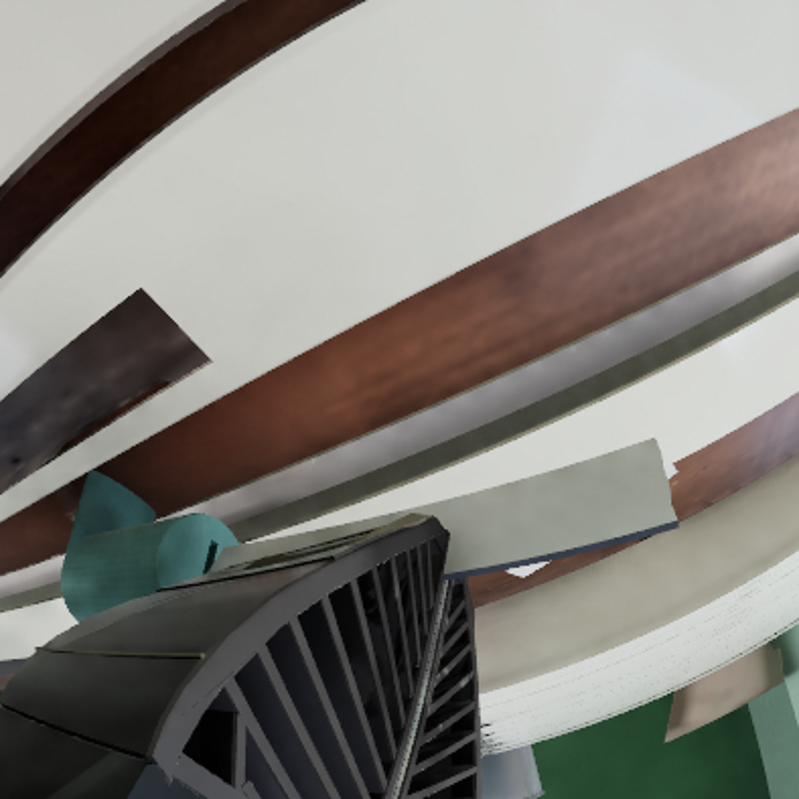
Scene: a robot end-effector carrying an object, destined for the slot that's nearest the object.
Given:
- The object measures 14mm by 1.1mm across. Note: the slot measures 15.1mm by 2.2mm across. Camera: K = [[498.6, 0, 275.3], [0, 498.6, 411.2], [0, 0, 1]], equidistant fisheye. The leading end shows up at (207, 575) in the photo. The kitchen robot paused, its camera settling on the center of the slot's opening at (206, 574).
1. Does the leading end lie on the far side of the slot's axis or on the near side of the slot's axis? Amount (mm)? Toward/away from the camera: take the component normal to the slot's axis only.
5.0 mm to the near side
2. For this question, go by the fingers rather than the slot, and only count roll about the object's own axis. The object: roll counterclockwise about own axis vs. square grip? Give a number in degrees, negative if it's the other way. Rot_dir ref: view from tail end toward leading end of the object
-0.7
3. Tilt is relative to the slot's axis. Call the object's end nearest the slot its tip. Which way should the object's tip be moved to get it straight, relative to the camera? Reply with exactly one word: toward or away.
toward
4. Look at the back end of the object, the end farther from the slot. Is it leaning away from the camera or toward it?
Toward it
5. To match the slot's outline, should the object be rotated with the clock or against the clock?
against
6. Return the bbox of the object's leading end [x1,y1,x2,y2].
[185, 547, 227, 605]
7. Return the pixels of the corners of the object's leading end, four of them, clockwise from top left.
(223, 547), (227, 551), (189, 605), (185, 601)
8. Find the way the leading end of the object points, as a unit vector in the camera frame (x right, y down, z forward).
[-0.72, 0.31, 0.63]
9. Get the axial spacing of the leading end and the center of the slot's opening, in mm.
5.1
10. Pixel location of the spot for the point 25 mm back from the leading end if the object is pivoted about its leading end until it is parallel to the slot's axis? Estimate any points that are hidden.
(322, 560)
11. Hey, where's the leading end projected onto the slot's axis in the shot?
(225, 572)
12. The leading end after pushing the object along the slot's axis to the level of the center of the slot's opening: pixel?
(188, 577)
